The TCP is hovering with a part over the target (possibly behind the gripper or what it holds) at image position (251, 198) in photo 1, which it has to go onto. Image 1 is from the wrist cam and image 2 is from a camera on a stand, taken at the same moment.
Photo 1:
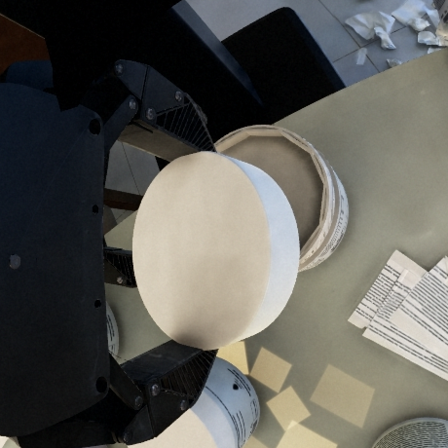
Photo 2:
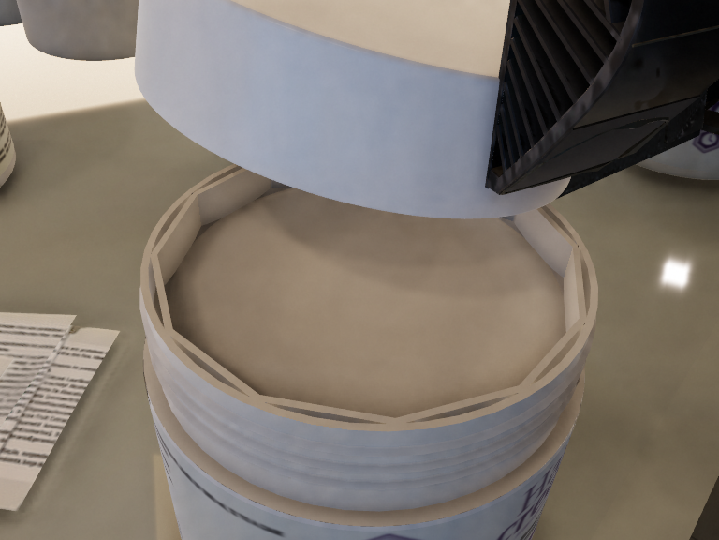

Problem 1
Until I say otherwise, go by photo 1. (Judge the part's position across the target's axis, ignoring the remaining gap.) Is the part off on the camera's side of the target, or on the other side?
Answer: the other side
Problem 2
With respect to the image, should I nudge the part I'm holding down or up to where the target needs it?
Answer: up
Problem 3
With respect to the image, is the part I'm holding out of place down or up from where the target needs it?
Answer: down
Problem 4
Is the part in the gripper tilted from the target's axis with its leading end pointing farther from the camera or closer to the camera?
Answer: Closer
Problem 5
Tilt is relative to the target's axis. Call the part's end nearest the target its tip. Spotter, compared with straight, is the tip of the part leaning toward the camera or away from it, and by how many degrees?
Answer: Toward the camera, 13°
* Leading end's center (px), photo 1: [220, 250]
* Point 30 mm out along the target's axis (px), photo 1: [230, 191]
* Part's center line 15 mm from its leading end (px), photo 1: [201, 250]
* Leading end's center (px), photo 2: [361, 103]
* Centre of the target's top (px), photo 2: [370, 249]
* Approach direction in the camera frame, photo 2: [-0.04, 0.77, 0.63]
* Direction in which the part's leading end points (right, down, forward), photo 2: [-0.24, 0.81, 0.54]
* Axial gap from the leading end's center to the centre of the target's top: 17.5 mm
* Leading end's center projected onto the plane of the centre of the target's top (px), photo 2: [358, 168]
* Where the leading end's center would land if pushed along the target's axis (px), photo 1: [233, 249]
